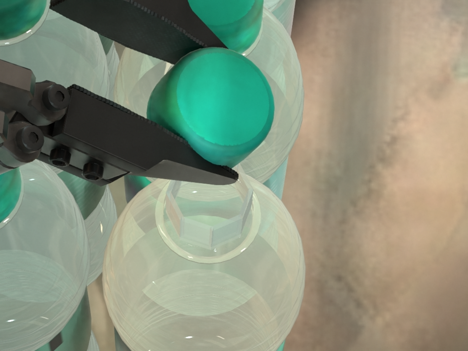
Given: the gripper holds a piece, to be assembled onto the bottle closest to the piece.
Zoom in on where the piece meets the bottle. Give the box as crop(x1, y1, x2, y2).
crop(20, 10, 270, 260)
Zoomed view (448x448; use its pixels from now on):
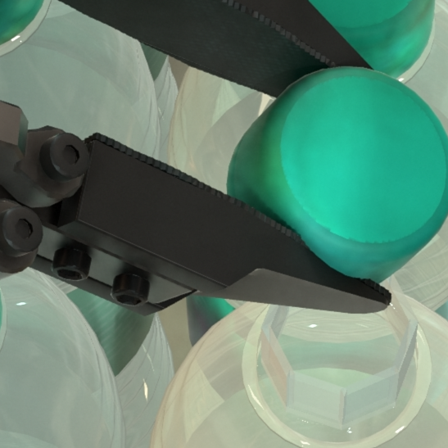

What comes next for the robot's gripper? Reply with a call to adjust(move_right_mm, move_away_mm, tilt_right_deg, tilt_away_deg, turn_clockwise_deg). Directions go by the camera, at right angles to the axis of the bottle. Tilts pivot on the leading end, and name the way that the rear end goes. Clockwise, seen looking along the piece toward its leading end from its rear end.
adjust(3.8, -3.5, -19, 6, 0)

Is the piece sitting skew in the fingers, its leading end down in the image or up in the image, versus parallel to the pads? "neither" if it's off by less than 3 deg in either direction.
neither
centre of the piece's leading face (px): (323, 199)
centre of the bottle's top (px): (339, 323)
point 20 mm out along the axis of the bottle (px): (343, 270)
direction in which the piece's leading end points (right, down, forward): [-0.36, 0.30, 0.89]
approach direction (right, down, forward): [-0.04, 0.42, 0.90]
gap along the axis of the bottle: 37.0 mm
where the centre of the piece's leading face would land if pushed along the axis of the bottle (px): (317, 302)
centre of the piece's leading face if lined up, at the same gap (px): (346, 221)
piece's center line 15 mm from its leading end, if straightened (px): (325, 151)
